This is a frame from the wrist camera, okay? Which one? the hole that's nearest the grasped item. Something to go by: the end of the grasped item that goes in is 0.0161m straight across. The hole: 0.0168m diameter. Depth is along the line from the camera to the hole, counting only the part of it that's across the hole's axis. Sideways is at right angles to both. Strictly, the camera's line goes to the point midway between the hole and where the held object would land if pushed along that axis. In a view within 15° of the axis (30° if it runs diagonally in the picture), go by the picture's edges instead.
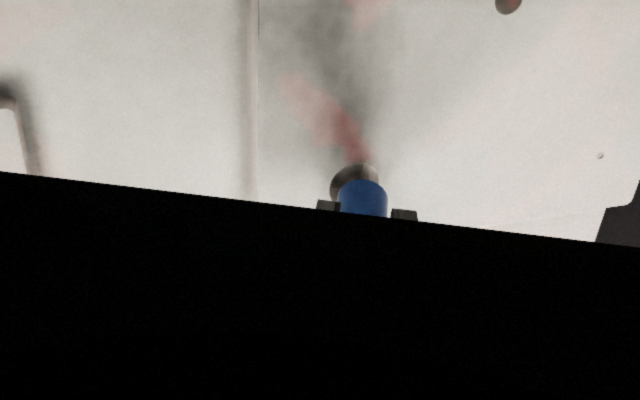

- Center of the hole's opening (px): (354, 186)
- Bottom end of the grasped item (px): (362, 198)
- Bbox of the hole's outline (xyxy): [329, 163, 378, 208]
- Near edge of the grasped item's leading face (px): (351, 179)
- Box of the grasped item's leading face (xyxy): [337, 178, 388, 217]
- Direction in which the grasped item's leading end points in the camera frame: [0.11, -0.64, 0.76]
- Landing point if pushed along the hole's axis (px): (355, 187)

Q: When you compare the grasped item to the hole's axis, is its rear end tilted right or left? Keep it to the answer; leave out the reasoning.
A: Left

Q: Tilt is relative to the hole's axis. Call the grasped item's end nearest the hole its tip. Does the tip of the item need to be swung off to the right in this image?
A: No.
